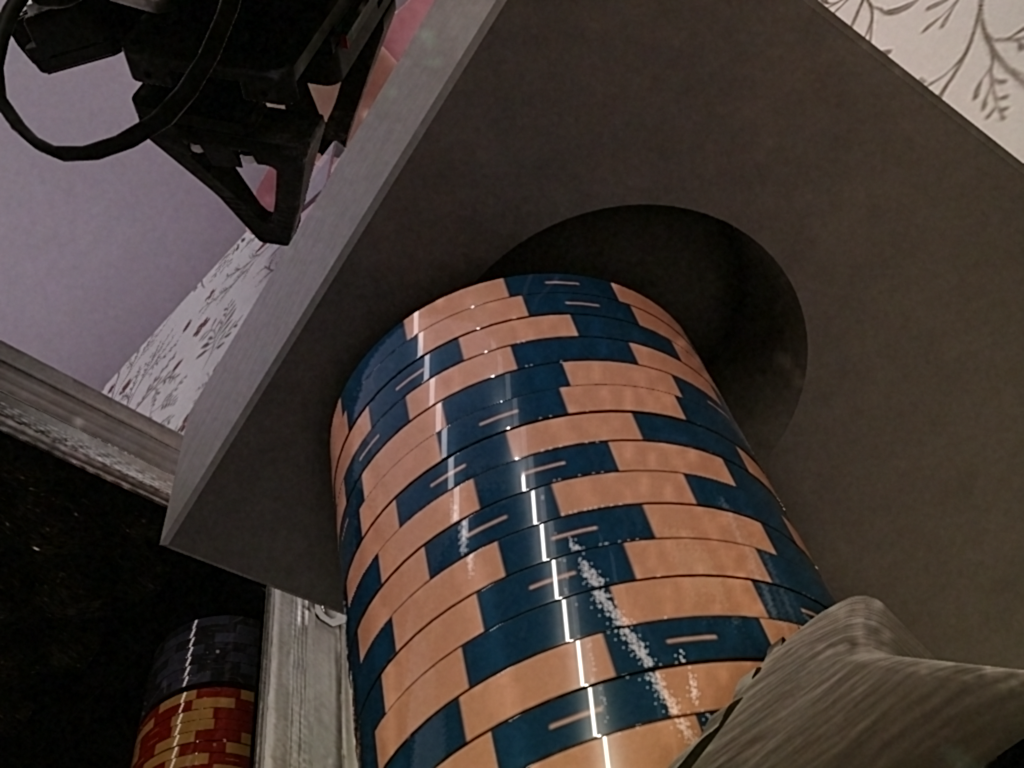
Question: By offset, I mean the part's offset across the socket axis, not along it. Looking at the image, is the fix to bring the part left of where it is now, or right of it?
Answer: The fix is to bring it right.
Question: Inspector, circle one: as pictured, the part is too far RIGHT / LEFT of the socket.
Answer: Left
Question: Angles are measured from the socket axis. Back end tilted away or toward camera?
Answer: away
